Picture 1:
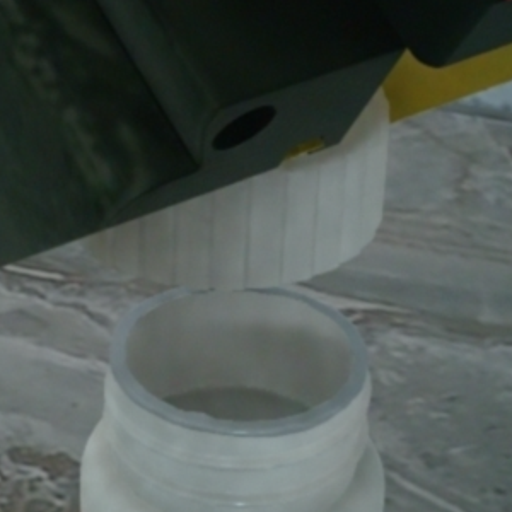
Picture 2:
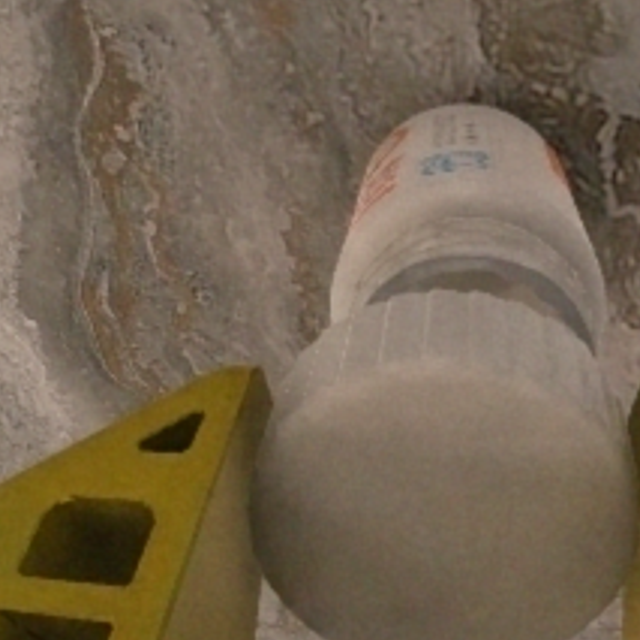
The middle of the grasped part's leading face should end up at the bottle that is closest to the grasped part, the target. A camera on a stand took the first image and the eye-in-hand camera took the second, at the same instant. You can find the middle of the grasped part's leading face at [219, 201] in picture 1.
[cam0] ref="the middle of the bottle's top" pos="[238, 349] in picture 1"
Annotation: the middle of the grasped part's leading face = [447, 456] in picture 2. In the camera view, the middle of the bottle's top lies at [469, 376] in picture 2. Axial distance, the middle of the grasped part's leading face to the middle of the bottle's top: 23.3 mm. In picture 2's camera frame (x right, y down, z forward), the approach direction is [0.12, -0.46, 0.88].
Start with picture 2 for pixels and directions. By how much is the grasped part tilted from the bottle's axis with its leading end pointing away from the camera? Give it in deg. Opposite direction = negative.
0
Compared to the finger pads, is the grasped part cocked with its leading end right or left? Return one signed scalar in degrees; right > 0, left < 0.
0
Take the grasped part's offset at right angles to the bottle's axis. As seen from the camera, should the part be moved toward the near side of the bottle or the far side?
far
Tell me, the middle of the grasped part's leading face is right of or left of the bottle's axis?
left
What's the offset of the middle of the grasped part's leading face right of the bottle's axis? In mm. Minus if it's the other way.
-2.8
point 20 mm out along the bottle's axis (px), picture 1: [245, 223]
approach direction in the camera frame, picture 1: [0.00, 0.85, 0.53]
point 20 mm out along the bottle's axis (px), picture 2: [471, 456]
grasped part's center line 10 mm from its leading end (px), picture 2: [444, 508]
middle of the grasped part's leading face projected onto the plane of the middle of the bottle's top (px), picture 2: [449, 362]
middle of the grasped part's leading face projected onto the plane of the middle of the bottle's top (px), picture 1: [212, 349]
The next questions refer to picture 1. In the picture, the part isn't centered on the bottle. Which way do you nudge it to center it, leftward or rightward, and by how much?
Rightward, 3.5 mm
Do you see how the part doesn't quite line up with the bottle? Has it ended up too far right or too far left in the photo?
It's ended up too far left.
